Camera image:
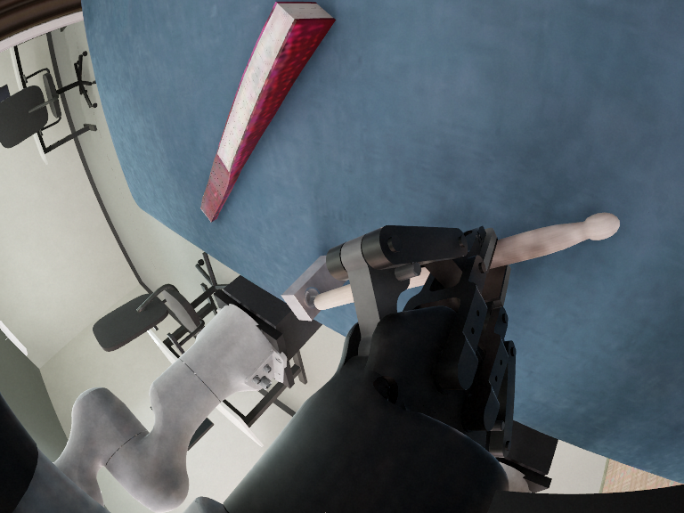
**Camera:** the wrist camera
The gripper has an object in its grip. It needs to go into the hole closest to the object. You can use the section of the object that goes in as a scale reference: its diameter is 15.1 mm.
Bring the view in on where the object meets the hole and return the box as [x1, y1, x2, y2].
[270, 240, 370, 340]
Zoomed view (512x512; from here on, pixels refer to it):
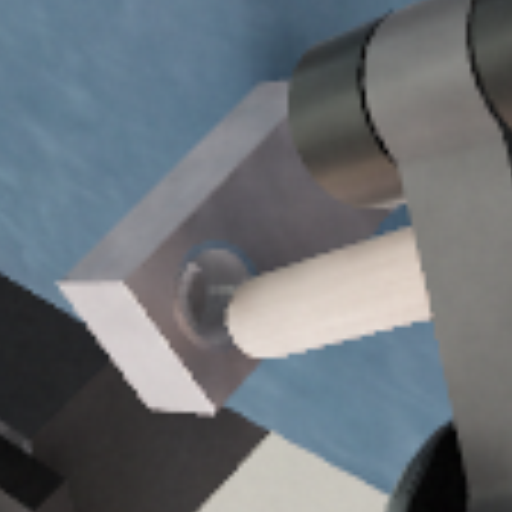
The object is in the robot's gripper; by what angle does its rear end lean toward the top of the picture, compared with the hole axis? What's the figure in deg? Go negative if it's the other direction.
+8.5
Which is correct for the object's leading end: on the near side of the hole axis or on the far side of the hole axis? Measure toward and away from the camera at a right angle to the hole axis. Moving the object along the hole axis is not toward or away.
Far side
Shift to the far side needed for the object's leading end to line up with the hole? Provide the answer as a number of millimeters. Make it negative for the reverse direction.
-4.0
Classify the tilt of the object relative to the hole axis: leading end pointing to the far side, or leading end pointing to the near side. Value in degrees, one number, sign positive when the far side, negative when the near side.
+2.6
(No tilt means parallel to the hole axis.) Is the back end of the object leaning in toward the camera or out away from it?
toward
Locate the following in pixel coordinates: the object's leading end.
(255,320)
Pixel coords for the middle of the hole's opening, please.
(217,296)
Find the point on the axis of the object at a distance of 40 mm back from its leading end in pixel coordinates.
(402,284)
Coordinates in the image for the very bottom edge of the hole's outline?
(218,343)
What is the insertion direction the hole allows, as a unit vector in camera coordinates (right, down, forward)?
[-0.68, 0.10, 0.73]
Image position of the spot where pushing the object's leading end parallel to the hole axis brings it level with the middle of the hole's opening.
(235,320)
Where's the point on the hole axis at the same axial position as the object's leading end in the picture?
(237,295)
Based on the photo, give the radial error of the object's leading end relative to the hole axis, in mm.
6.0 mm
